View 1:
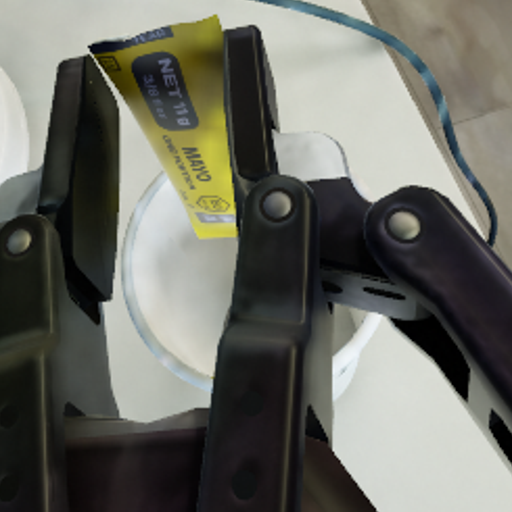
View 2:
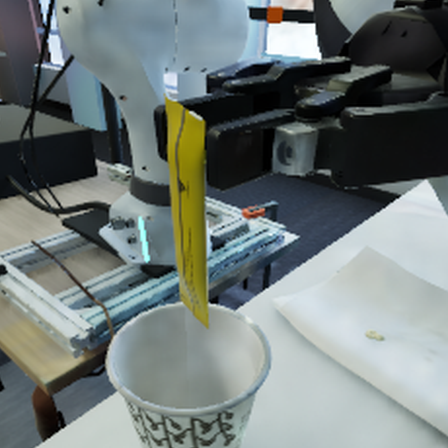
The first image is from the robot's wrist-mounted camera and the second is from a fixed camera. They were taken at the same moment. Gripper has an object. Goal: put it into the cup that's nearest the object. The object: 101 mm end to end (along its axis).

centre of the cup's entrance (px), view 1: [249, 249]
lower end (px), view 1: [246, 235]
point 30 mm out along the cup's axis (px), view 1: [233, 212]
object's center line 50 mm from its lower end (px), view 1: [207, 151]
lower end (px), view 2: [193, 314]
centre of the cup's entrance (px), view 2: [190, 349]
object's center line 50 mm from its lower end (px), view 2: [188, 229]
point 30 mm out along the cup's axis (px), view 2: [189, 305]
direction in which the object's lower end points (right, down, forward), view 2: [-0.02, 0.77, 0.64]
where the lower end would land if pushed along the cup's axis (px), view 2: [194, 344]
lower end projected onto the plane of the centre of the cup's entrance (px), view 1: [256, 260]
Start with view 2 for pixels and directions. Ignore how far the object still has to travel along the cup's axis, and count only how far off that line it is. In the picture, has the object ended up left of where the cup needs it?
No
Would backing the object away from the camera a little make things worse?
Yes
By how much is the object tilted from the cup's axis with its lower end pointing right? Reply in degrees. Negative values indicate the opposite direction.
2
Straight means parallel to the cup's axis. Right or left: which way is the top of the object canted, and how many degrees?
Left, 2 degrees
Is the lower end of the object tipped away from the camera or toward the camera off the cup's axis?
away
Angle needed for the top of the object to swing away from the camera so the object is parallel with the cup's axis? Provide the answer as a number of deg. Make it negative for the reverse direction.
3
